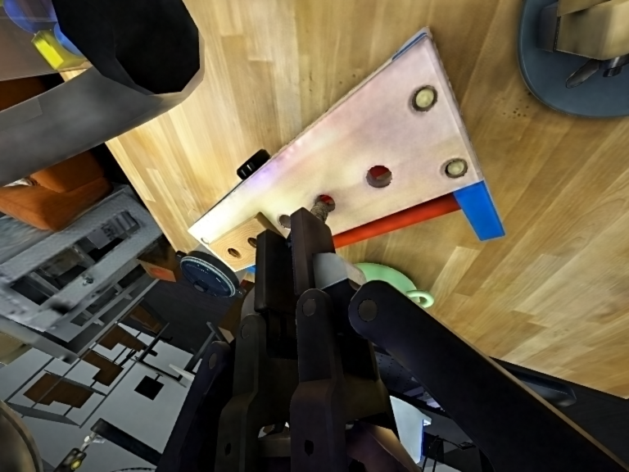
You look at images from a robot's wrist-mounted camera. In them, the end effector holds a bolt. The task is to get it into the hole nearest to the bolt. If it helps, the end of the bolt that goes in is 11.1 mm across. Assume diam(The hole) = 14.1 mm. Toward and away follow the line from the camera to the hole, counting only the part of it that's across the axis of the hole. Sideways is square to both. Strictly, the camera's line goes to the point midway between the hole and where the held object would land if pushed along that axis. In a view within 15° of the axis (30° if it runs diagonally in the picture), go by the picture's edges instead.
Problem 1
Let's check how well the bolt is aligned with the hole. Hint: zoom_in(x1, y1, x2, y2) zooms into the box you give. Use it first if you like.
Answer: zoom_in(280, 170, 380, 270)
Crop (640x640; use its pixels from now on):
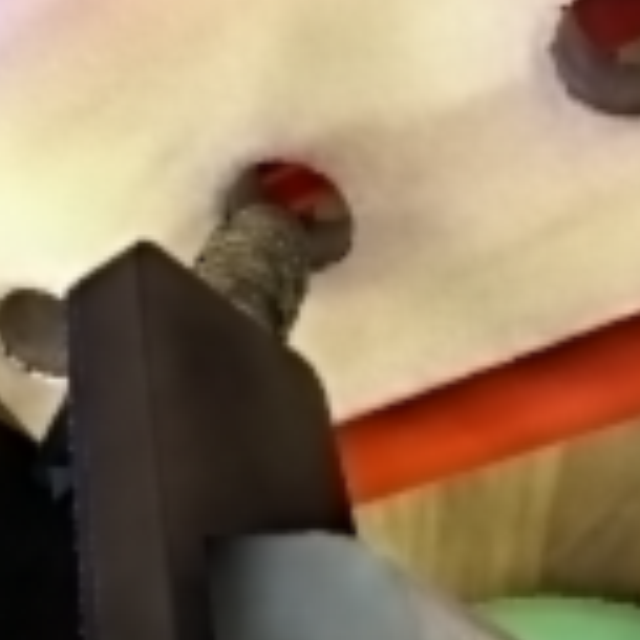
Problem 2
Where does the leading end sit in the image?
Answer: [270, 237]
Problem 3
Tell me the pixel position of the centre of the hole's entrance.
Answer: [287, 218]
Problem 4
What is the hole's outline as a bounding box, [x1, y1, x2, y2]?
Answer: [226, 161, 350, 272]
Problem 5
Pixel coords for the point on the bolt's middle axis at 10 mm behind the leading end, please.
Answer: [252, 275]
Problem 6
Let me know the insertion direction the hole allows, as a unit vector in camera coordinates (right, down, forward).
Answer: [0.33, -0.65, 0.68]
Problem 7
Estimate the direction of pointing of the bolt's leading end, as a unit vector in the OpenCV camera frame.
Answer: [0.21, -0.49, 0.85]
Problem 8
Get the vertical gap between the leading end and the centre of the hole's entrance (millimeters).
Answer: 4.2
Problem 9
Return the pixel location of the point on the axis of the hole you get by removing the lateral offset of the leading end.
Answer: [275, 240]
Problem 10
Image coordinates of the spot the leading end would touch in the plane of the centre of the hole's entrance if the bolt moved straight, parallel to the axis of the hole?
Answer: [282, 215]
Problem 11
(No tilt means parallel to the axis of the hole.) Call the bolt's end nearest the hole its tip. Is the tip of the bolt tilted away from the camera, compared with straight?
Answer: Yes
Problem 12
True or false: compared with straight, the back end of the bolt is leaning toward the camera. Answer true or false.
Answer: true
